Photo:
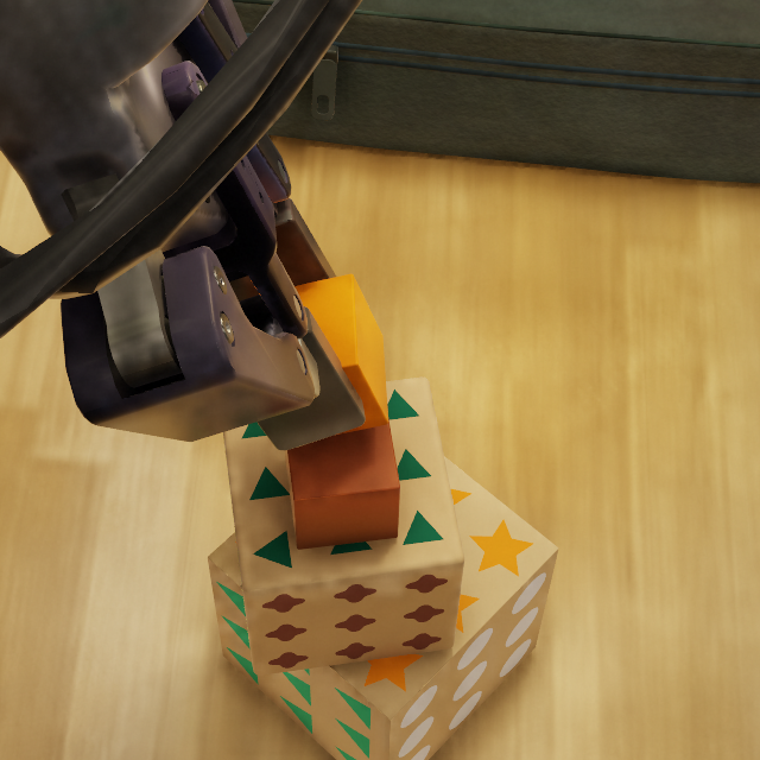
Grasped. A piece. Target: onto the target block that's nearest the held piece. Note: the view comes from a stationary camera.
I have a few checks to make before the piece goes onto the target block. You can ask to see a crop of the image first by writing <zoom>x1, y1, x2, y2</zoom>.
<zoom>190, 260, 470, 540</zoom>
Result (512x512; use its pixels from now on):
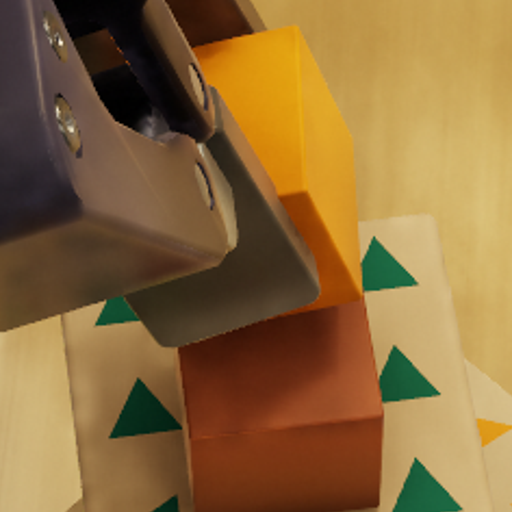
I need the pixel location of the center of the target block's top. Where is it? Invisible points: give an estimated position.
[274, 339]
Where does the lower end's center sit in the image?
[263, 237]
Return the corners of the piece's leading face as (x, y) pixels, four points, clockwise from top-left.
[167, 176], [353, 137], [364, 301], [171, 339]
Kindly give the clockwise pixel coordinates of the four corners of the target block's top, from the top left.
[166, 264], [356, 243], [386, 417], [188, 440]
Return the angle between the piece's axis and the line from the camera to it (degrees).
37°
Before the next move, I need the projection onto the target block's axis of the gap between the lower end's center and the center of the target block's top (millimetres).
4.9 mm
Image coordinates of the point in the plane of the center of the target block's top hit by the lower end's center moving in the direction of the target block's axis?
[263, 257]
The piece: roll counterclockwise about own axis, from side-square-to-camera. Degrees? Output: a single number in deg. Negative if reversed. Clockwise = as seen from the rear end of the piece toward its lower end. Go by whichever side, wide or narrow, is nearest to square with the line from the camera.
-21
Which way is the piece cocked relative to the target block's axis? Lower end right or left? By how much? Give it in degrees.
right, 17°
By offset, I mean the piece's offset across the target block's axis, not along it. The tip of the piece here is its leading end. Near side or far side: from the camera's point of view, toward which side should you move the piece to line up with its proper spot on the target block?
Near side
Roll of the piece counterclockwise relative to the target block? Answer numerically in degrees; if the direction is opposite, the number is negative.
-5
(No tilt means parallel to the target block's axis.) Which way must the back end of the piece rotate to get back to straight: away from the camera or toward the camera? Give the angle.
Toward the camera, 2°
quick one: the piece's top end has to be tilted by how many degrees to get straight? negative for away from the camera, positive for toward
+2°
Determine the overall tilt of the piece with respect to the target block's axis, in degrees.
17°
